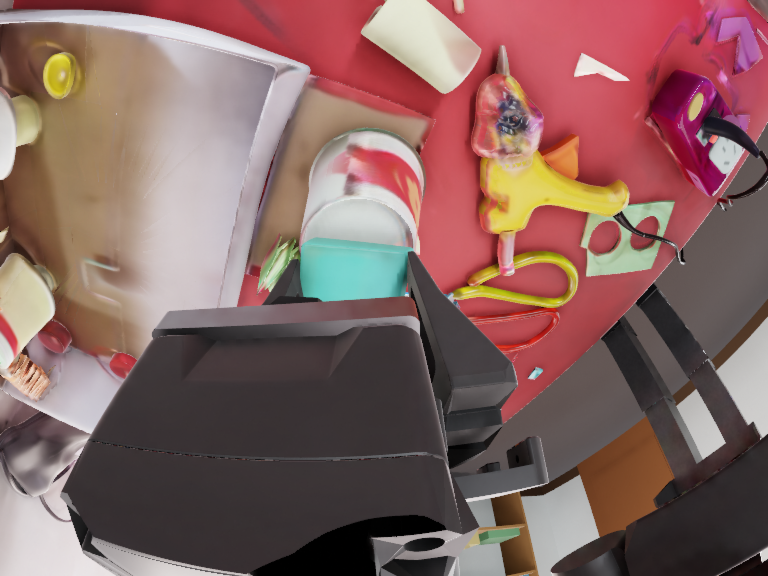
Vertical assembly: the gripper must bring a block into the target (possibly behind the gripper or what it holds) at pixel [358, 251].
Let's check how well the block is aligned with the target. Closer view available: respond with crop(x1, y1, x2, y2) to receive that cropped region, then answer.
crop(260, 170, 470, 380)
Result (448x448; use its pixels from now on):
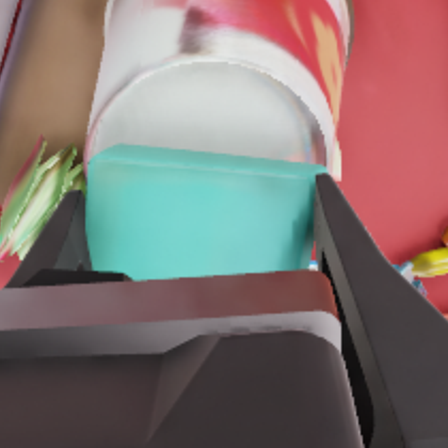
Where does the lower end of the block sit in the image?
(208, 235)
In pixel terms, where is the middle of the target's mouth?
(209, 173)
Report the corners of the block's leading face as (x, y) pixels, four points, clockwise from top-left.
(106, 140), (329, 163), (298, 318), (99, 300)
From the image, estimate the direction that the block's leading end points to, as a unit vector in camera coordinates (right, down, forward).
[-0.05, -0.53, 0.85]
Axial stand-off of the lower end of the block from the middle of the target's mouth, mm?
2.8 mm
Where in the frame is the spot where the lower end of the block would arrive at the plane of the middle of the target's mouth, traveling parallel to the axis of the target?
(208, 227)
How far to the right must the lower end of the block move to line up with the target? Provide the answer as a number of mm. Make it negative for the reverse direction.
0.2
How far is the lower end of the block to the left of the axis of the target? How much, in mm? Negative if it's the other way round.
0.2
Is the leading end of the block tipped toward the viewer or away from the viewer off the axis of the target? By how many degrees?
7.1° away
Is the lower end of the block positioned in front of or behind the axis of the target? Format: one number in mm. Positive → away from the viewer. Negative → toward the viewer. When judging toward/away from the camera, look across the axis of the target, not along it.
14.4
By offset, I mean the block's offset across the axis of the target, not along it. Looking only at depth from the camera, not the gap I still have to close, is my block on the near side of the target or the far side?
It's on the far side.
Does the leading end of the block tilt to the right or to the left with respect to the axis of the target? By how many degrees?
0.9° right
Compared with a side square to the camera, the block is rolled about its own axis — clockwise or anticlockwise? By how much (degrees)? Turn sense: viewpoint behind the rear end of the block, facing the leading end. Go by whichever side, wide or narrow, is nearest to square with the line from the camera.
4.6° clockwise
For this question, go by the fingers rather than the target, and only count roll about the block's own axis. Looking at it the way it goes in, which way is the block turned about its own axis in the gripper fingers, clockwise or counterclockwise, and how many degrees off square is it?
10.8° clockwise
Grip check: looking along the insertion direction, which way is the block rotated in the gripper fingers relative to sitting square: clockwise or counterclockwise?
Clockwise
